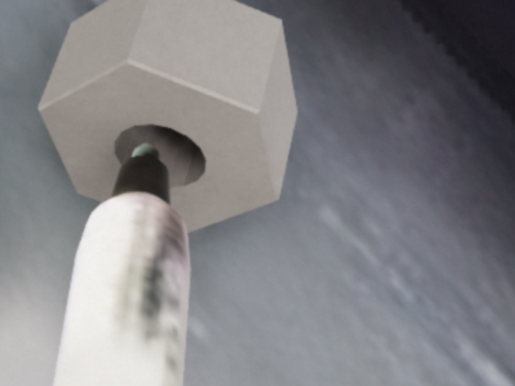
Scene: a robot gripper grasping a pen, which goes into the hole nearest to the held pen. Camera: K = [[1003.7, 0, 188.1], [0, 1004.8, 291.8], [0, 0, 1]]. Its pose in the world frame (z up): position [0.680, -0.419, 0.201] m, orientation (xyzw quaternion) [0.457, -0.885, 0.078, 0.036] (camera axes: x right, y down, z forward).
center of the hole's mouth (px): [159, 156]
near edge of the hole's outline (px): [169, 127]
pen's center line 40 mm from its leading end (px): [123, 343]
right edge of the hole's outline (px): [205, 171]
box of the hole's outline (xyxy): [114, 124, 206, 187]
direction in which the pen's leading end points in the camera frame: [0.05, -0.74, 0.67]
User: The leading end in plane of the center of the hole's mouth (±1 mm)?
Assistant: yes
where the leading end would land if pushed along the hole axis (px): [148, 144]
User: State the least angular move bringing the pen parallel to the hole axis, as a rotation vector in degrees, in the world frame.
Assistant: [-11, -5, -6]
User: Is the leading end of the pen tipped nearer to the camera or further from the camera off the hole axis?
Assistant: further
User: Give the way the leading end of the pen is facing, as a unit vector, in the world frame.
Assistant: [0.58, -0.58, -0.57]
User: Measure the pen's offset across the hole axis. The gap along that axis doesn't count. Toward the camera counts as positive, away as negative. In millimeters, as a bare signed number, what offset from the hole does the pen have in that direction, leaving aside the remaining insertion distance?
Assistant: 2.1
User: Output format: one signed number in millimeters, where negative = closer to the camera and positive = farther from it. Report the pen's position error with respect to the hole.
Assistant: -2.1
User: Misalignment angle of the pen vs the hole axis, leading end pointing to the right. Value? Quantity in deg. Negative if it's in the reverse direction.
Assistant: -7
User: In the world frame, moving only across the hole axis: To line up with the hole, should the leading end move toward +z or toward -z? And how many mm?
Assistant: -z, 1.8 mm
